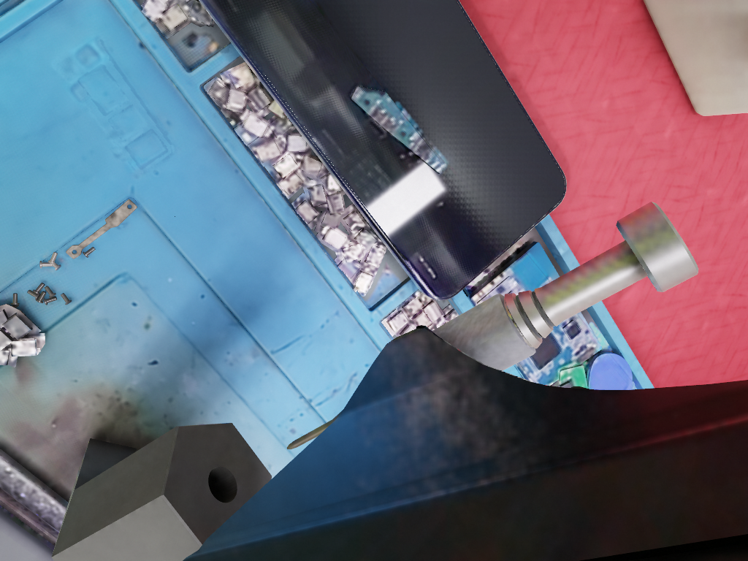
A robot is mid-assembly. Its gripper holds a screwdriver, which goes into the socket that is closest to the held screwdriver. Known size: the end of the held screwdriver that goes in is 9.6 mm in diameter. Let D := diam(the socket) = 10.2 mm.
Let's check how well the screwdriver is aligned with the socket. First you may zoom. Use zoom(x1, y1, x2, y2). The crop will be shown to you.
zoom(120, 340, 340, 560)
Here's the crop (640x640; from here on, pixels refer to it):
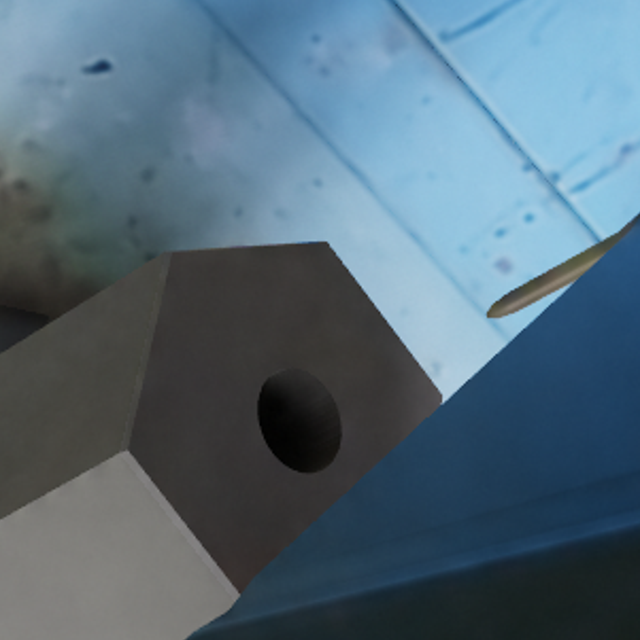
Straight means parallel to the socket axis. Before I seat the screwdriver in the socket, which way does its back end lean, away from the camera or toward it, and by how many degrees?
Away from the camera, by 5 degrees.
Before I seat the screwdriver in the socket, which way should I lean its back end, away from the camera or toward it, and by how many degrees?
Toward the camera, by 5 degrees.
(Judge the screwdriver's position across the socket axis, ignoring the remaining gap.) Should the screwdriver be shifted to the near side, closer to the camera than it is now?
Yes
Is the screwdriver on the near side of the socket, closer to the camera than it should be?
No
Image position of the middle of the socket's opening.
(300, 419)
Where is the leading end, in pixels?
(488, 315)
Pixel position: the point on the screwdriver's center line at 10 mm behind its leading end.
(571, 270)
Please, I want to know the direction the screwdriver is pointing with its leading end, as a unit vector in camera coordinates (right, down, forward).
[-0.80, 0.50, 0.33]
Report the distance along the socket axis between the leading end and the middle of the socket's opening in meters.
0.0214 m
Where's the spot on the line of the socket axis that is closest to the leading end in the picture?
(459, 334)
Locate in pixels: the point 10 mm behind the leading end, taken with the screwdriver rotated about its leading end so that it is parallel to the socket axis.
(566, 273)
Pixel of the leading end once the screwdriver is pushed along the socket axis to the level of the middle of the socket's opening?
(331, 399)
